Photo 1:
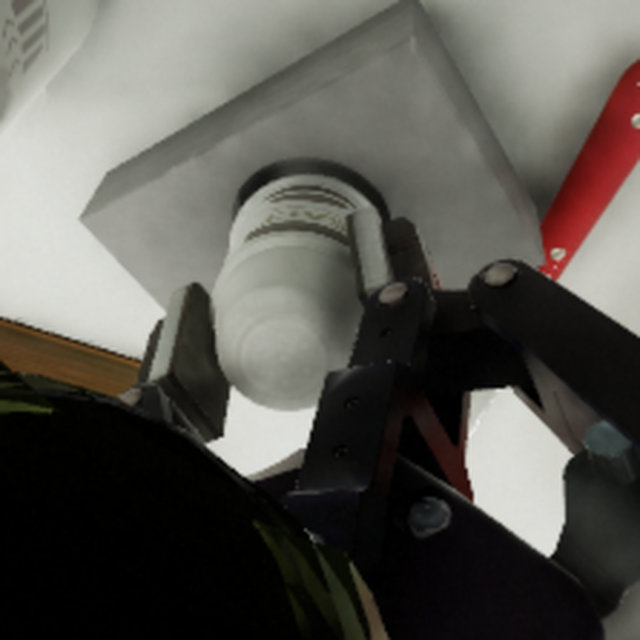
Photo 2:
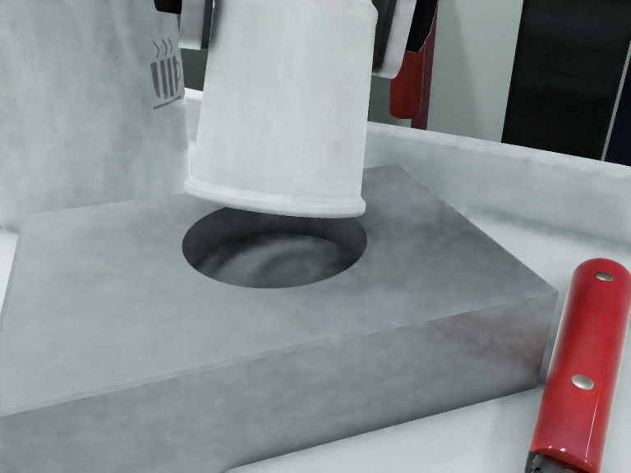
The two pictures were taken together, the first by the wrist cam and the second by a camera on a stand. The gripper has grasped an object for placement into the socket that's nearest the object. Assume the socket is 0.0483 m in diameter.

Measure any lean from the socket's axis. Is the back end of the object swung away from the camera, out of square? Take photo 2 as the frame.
Yes
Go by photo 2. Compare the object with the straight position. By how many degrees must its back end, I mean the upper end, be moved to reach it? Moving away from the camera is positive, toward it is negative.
-18°
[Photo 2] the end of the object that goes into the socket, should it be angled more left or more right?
right
